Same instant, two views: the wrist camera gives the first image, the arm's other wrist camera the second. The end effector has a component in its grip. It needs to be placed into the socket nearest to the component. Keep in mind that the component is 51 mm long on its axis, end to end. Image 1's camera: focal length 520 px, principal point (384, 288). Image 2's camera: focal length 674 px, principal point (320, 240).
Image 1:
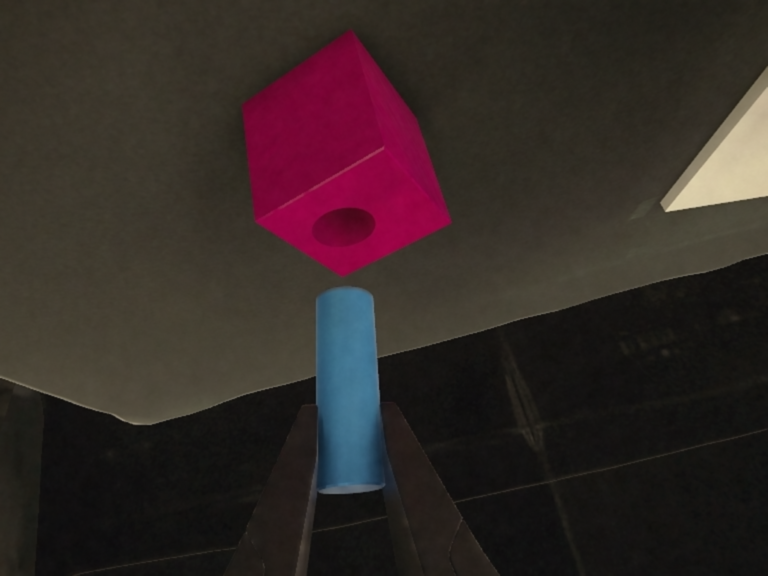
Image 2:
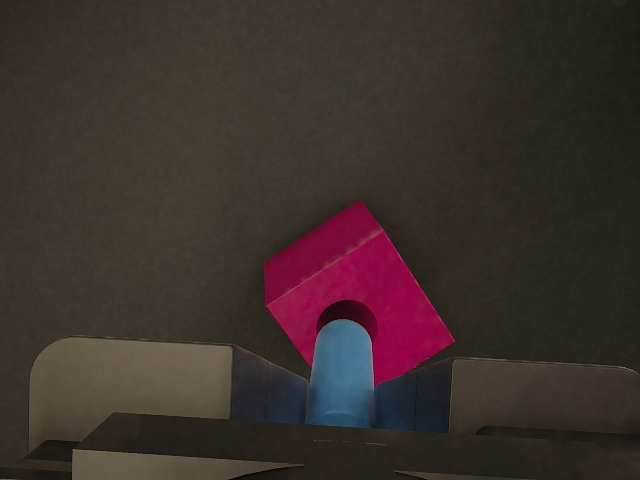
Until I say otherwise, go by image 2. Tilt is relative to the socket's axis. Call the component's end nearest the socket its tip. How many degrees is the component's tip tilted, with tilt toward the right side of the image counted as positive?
8°

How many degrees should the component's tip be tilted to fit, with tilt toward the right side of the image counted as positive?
-8°

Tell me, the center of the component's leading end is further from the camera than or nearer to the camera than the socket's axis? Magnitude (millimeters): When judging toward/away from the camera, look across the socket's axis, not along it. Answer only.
8.2 mm nearer
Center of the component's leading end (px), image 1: (344, 297)
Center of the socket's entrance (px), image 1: (344, 228)
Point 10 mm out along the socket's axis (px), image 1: (349, 253)
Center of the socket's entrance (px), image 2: (347, 329)
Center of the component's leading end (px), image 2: (343, 344)
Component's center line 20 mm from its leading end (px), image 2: (342, 377)
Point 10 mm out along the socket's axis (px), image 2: (351, 341)
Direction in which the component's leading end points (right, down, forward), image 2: [0.05, -0.28, 0.96]
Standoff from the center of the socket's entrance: 28.9 mm
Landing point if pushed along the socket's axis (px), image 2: (333, 309)
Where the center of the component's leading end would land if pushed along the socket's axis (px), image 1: (328, 216)
